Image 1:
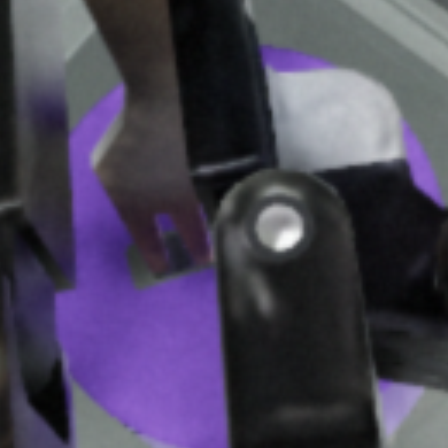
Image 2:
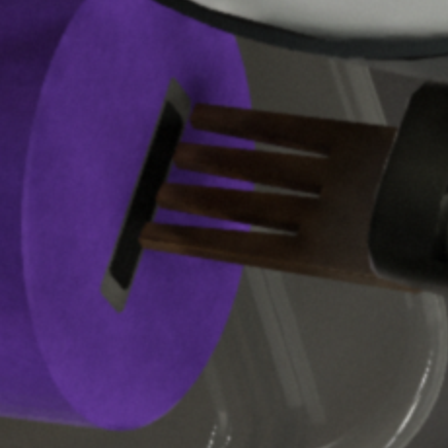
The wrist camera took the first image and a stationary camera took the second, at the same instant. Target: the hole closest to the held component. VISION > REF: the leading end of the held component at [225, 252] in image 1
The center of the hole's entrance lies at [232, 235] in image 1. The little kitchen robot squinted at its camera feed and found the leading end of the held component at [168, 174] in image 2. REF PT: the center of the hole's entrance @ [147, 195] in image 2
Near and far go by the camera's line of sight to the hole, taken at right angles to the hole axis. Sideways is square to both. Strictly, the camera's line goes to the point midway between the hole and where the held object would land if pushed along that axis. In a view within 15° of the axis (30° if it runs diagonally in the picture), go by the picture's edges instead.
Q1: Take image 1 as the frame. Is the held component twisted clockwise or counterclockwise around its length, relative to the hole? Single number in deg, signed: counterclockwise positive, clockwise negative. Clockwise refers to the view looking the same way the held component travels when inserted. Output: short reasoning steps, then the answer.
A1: Across its leading end, its midline runs from [150, 265] to [301, 238]
Matched to the hole, that would run from [152, 274] to [299, 229]
So it's rolled about 7° clockwise
So: -7
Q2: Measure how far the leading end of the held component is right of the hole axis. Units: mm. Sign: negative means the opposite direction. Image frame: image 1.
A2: -2.3
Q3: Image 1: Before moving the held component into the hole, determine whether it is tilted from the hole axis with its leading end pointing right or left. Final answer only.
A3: Left
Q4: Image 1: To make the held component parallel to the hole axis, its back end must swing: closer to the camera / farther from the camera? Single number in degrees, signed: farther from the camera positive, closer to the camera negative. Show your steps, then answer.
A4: Leading end at [225, 252]
50 mm back along its center line: [175, 117]
If it were straight, that would be at [174, 147]
The difference has a component of 26.4 px farther from the camera
At about 7.26 px/mm, that's 26.4 / 7.26 = 3.6 mm
Its back end leans asin(3.6 / 50) = 4° that way, so its leading end points closer to the camera
So: -4
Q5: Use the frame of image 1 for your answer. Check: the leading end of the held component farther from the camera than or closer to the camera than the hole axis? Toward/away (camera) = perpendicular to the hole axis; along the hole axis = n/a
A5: Closer
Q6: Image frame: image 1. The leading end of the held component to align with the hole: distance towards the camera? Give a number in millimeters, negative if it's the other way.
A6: -3.4
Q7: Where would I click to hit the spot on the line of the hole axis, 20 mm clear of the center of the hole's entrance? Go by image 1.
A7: [216, 198]
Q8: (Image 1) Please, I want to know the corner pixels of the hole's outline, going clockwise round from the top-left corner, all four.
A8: [144, 243], [310, 190], [323, 227], [154, 280]
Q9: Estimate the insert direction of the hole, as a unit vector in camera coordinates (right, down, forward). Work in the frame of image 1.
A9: [0.17, 0.43, 0.89]
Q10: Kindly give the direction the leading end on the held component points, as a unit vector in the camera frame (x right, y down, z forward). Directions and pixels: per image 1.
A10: [0.16, 0.50, 0.85]
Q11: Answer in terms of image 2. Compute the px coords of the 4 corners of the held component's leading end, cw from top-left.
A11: [195, 100], [200, 113], [140, 249], [134, 237]
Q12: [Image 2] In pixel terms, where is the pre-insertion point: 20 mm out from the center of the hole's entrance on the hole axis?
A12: [270, 206]
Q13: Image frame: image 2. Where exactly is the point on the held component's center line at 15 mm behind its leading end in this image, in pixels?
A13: [263, 188]
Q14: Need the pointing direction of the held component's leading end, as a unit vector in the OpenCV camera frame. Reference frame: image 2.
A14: [-0.88, -0.15, 0.46]
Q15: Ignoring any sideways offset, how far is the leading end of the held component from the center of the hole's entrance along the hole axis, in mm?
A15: 4.5 mm
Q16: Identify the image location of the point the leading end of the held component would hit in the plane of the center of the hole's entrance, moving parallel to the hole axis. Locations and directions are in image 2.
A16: [140, 172]
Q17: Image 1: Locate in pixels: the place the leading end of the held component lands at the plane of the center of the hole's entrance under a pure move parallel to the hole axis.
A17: [229, 259]
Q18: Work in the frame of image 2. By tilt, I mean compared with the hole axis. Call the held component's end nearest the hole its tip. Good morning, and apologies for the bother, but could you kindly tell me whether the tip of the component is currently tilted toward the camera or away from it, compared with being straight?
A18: Toward
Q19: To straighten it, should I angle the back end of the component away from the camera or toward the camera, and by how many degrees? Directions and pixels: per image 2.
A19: Toward the camera, 3 degrees
